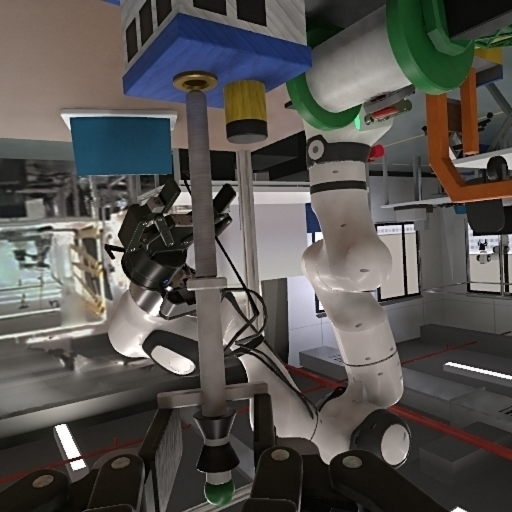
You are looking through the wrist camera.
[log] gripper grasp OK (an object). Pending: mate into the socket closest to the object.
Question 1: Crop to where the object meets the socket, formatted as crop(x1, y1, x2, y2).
crop(140, 70, 240, 170)
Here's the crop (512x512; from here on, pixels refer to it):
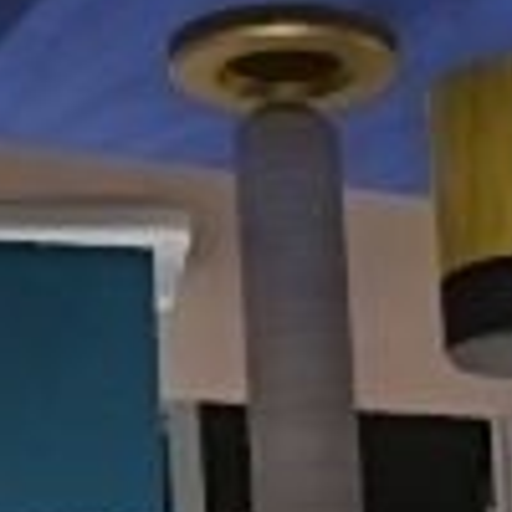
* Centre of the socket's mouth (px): [285, 75]
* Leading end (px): [284, 112]
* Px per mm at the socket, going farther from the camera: 4.9
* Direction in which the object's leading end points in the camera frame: [-0.07, -0.99, 0.08]
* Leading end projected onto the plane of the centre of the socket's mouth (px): [282, 87]

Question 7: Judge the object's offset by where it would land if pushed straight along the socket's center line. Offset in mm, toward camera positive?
-2 mm

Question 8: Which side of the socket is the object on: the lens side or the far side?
the far side

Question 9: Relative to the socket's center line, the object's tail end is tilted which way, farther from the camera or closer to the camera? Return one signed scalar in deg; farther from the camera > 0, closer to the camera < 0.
-6.7

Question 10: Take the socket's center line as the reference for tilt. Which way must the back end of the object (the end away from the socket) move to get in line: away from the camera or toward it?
Away from the camera
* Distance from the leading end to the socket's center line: 2 mm
